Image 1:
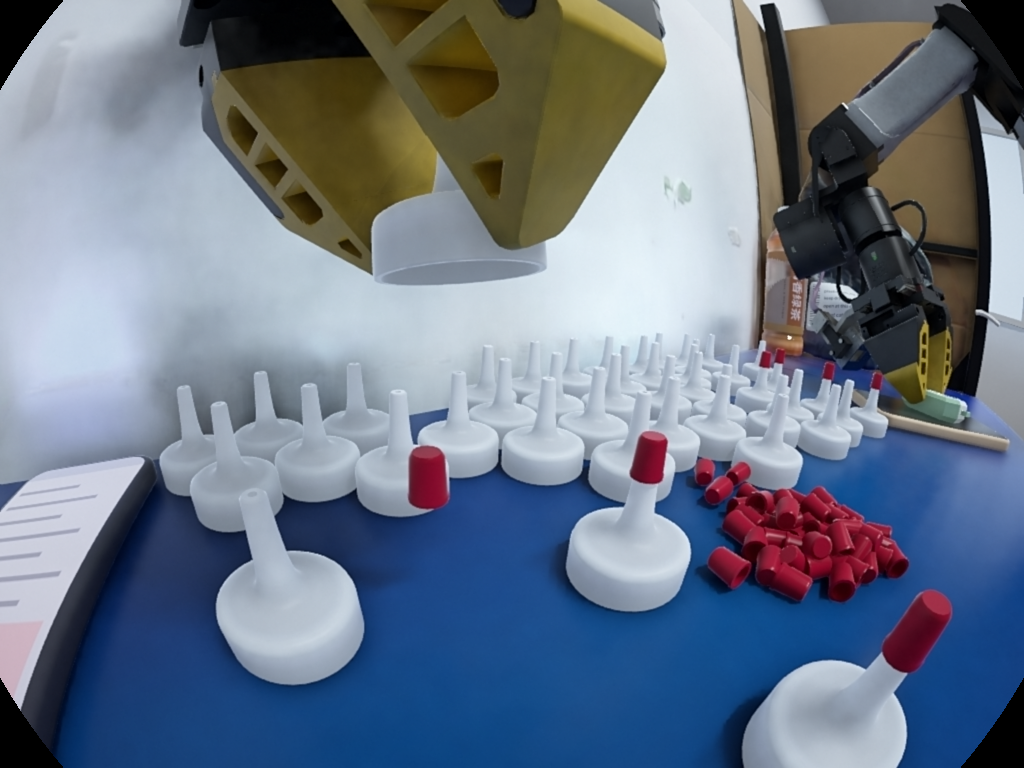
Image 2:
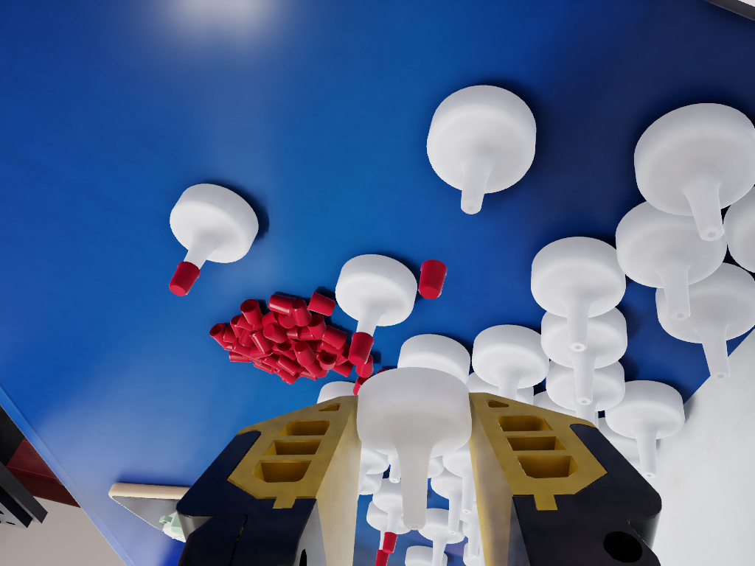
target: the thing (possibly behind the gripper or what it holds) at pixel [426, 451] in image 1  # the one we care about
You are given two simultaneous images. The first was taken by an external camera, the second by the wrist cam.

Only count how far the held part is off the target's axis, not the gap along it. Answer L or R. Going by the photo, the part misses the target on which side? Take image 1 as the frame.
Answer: R
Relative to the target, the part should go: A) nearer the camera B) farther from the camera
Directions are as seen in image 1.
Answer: A
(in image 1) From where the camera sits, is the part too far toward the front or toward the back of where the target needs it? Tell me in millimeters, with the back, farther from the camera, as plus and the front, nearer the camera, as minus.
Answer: +5.3 mm
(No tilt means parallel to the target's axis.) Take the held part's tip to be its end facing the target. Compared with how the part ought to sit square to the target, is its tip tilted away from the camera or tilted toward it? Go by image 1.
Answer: Toward it
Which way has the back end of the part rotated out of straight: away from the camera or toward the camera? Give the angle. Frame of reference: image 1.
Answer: Away from the camera, 8°
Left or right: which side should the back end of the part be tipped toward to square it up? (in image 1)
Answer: Right
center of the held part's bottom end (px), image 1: (460, 274)
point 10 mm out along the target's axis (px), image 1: (425, 401)
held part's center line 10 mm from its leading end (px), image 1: (457, 222)
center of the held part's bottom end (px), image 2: (413, 398)
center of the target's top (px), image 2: (429, 293)
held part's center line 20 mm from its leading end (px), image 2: (414, 464)
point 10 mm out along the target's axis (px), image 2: (424, 317)
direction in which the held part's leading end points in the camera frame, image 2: [0.03, -0.75, 0.66]
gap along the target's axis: 32.9 mm
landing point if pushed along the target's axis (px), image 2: (430, 309)
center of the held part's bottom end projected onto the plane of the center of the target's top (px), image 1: (457, 440)
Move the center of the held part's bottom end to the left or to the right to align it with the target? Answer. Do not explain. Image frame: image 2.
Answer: left
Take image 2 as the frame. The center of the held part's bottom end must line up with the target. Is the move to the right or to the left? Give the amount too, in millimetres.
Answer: left, 1.4 mm
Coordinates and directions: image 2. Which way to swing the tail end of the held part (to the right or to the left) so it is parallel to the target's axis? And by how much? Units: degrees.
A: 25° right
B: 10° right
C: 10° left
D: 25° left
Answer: C
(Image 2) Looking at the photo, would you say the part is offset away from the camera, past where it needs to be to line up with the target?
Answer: Yes
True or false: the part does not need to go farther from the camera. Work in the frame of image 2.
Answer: True
